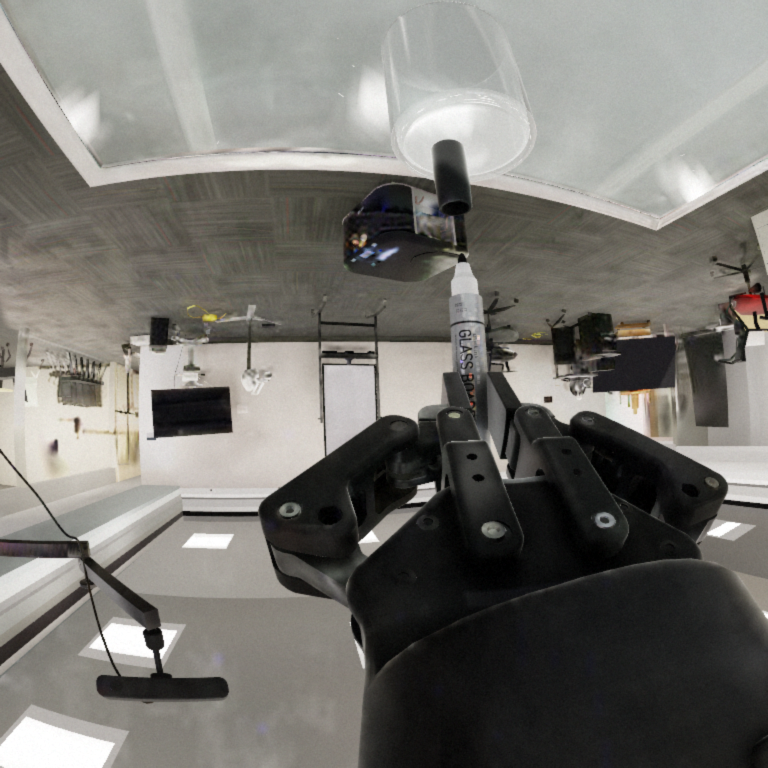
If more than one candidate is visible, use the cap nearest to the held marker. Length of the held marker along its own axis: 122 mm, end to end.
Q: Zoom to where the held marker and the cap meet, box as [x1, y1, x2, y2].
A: [400, 180, 530, 310]
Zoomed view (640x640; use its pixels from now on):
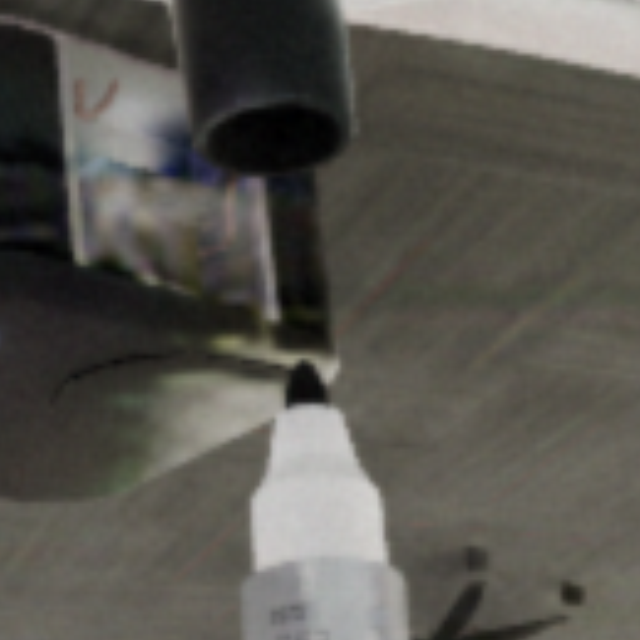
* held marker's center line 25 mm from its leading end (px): (323, 595)
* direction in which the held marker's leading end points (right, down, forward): [-0.01, -0.99, 0.15]
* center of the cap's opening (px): (274, 139)
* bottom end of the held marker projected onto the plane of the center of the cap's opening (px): (282, 186)

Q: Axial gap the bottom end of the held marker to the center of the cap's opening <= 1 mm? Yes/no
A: no
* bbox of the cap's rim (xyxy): [206, 104, 342, 172]

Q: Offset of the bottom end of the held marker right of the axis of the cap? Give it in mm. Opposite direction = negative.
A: 0
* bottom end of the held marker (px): (303, 361)

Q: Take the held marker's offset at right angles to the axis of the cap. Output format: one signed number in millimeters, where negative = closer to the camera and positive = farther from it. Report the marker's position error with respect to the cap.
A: 10
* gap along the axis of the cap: 20 mm
